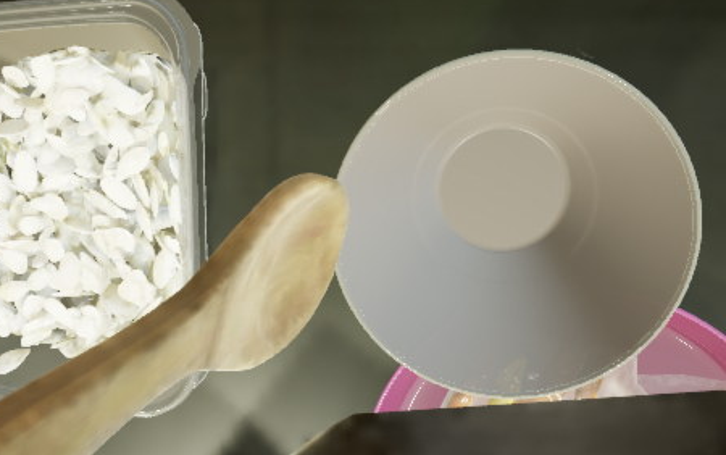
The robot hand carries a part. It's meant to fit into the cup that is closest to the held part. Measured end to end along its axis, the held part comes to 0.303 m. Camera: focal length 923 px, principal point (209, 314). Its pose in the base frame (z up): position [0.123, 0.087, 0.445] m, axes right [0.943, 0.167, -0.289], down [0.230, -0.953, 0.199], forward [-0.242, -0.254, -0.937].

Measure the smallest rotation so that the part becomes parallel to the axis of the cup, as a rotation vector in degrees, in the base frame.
[-5, 3, 0]
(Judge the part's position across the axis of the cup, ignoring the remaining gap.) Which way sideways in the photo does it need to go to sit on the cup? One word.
right
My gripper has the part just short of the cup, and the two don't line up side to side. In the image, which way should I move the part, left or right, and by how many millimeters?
Right, 47.2 mm
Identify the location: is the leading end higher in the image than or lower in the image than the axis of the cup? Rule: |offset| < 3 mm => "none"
Lower
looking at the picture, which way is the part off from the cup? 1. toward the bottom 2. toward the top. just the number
1
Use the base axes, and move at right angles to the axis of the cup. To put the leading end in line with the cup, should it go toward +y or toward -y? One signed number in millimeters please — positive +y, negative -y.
+12.6
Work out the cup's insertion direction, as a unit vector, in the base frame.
[0.00, 0.00, -1.00]
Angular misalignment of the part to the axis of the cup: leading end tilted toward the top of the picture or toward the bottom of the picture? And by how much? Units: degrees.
Up, 4.0 degrees
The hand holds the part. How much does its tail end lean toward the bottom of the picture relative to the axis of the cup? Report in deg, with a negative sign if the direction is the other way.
+4.0
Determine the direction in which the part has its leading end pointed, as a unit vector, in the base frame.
[0.06, 0.08, -1.00]
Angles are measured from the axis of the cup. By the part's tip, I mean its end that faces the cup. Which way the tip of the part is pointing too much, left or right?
It points too much to the right.
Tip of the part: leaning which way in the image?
Right
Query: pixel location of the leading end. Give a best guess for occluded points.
(332, 243)
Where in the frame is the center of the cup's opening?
(505, 230)
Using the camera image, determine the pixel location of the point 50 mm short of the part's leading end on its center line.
(282, 283)
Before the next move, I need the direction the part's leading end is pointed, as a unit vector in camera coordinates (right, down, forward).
[0.35, -0.26, 0.90]
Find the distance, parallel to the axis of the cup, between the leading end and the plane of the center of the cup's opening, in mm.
Can't tell exactly when looking along the axis: probably 3 to 32 mm. A look from the side would help.
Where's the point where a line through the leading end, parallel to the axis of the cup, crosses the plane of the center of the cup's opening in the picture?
(336, 239)
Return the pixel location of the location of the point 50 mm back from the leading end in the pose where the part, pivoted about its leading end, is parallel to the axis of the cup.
(297, 269)
